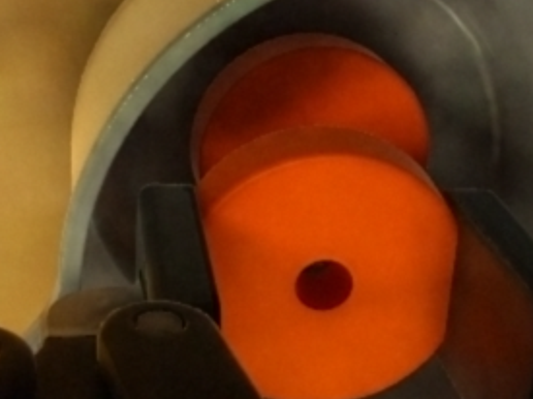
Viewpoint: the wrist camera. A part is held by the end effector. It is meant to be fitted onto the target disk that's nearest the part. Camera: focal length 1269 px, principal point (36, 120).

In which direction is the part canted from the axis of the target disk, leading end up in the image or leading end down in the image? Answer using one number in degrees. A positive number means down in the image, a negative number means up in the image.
-4
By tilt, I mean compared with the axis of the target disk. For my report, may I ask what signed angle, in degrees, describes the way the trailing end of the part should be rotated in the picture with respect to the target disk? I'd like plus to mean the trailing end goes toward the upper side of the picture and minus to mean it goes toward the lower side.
+4°
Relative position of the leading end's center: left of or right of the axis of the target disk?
Left
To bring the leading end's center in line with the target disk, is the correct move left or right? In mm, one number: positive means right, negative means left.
8.7
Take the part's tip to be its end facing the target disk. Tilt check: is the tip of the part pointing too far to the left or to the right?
right
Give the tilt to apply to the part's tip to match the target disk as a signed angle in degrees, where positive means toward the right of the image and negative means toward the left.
-4°
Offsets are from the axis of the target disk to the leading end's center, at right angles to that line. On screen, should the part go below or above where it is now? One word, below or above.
above
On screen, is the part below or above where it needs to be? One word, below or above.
below
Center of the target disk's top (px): (315, 160)
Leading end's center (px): (308, 249)
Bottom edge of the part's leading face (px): (298, 366)
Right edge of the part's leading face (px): (446, 251)
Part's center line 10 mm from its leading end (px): (322, 286)
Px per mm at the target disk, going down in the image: 6.0
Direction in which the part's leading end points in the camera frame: [0.02, -0.37, 0.93]
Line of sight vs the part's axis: 30°
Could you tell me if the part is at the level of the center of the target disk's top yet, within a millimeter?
No
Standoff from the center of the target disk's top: 30.4 mm
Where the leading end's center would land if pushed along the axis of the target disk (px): (260, 171)
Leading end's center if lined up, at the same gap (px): (373, 236)
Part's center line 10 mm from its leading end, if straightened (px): (328, 281)
